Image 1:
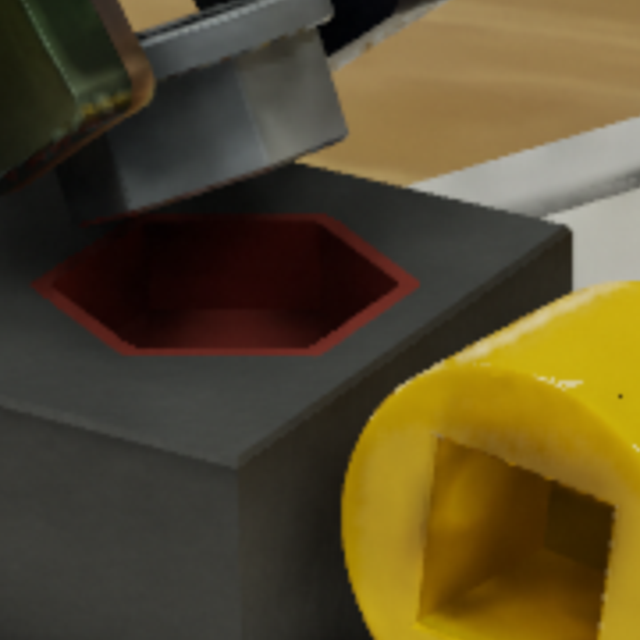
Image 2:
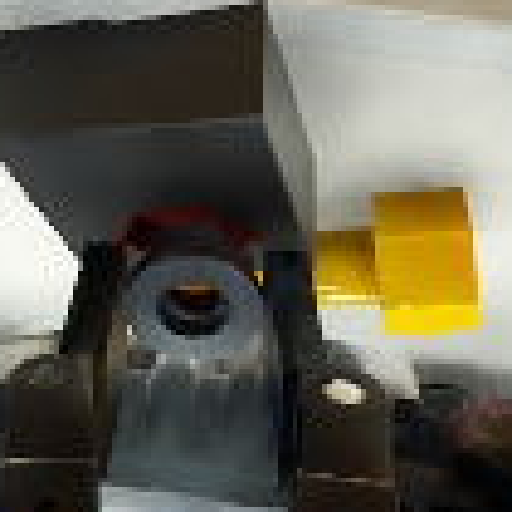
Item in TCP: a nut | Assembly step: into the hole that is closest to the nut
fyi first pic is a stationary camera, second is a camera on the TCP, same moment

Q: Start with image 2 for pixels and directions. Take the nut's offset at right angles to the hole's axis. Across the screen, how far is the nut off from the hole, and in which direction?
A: 1.9 mm to the right
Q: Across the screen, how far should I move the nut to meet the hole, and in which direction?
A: 1.9 mm to the left
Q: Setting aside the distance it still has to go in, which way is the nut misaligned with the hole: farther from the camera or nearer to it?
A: Nearer
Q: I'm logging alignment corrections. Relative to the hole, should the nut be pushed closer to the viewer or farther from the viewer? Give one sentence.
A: It should be pushed farther from the viewer.
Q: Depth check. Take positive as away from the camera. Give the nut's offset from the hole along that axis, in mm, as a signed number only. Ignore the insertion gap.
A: -3.1
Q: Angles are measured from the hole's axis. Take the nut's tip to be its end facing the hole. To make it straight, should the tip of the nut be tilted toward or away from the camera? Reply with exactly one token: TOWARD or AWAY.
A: TOWARD
